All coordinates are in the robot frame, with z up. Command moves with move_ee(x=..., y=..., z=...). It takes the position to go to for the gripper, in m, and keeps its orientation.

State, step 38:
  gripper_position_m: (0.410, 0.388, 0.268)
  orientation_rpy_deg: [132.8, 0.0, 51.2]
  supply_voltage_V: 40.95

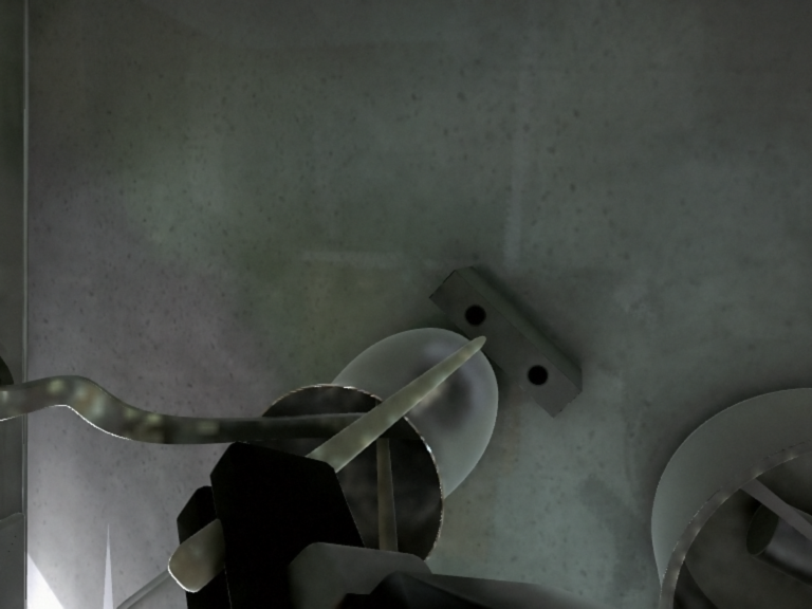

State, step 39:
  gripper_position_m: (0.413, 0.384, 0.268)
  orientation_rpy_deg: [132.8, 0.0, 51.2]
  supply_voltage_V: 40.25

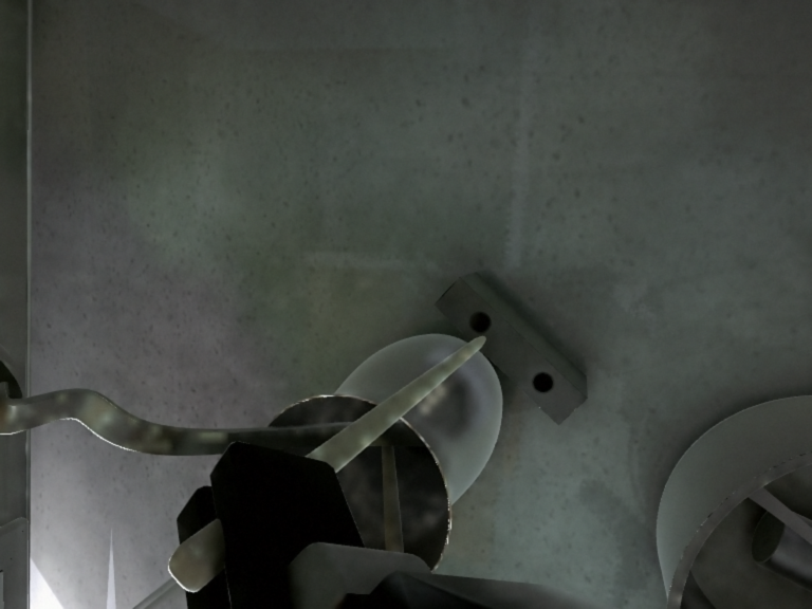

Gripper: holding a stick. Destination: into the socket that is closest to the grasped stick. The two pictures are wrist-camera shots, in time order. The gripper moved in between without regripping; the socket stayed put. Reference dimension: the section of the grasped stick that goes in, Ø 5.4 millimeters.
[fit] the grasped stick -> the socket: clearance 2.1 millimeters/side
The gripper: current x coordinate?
0.413 m

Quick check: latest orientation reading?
[132.8, 0.0, 51.2]
